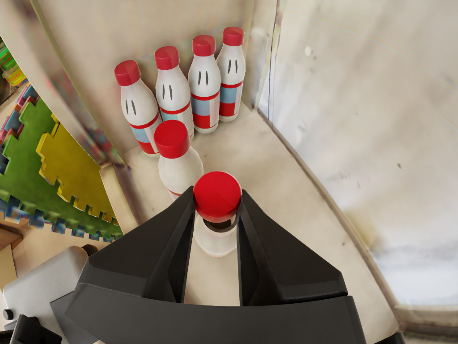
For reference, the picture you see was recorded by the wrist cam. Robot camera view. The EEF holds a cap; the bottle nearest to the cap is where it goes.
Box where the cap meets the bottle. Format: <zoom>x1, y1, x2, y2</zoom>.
<zoom>170, 140, 270, 240</zoom>
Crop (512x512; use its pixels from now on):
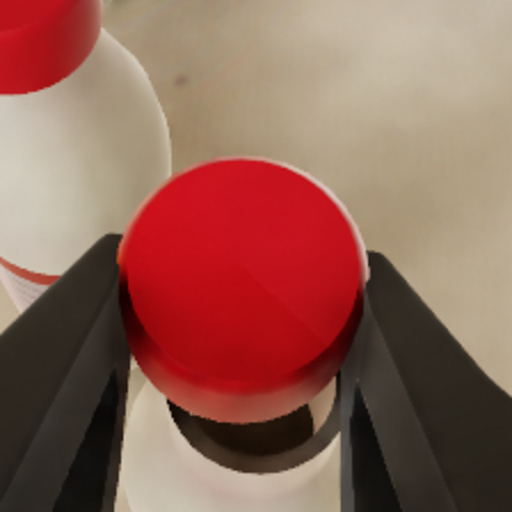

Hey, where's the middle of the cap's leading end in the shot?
(239, 308)

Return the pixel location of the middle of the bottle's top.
(259, 380)

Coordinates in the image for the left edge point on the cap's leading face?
(122, 304)

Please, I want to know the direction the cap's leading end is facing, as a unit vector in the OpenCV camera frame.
[-0.08, 0.40, 0.91]

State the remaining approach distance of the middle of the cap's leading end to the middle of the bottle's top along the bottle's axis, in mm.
Can't tell exactly from nearly end-on: probably 0 to 11 mm. A side view would help.

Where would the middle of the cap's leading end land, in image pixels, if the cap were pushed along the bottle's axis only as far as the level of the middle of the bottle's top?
(238, 325)

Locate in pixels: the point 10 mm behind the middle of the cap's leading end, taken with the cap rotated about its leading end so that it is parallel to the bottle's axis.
(241, 278)

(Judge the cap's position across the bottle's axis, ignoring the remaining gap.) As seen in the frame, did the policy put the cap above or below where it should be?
Above

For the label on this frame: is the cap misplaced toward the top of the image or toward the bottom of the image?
Top

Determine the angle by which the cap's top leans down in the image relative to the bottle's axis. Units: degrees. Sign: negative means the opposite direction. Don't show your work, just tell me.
1

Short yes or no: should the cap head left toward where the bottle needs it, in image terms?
No

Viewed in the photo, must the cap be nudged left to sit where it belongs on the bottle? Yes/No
No

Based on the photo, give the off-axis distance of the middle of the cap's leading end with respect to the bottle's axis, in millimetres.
6.8
